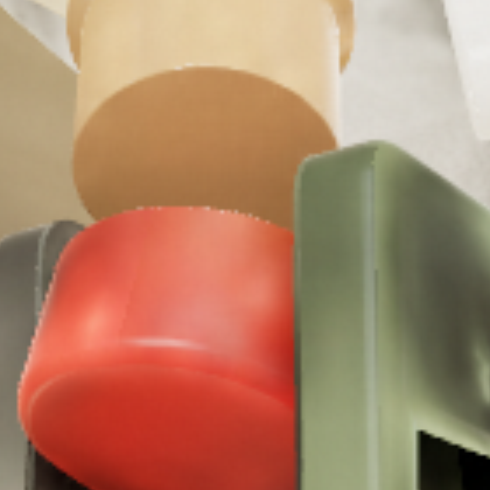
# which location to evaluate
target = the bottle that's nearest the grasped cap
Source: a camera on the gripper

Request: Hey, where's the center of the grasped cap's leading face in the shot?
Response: (212, 305)
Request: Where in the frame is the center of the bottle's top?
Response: (207, 173)
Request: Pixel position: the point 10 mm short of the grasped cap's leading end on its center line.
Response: (192, 419)
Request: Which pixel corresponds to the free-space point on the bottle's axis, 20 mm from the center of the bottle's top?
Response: (205, 355)
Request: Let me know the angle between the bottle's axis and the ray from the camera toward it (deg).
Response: 42 degrees
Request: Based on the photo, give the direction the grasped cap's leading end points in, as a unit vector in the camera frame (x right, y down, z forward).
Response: [0.13, -0.81, 0.57]
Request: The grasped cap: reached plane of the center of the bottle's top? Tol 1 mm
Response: No
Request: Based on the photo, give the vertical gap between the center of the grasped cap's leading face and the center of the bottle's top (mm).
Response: 14.9 mm
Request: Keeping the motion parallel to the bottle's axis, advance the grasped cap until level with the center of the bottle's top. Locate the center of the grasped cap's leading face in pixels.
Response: (213, 173)
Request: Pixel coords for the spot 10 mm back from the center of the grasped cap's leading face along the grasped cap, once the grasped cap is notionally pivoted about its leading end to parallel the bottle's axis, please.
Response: (211, 406)
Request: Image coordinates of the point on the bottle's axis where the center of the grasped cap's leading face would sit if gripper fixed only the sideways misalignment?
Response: (205, 305)
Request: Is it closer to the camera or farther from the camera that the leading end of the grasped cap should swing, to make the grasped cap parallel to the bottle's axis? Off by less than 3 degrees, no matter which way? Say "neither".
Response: Farther
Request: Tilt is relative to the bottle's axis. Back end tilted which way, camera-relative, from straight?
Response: Away from the camera.
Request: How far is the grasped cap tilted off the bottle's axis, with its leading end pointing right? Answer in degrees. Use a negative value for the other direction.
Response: 8
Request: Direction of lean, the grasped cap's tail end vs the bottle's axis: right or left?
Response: Left
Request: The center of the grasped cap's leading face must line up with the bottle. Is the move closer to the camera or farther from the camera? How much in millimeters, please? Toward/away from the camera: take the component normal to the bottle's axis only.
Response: 0.0 mm
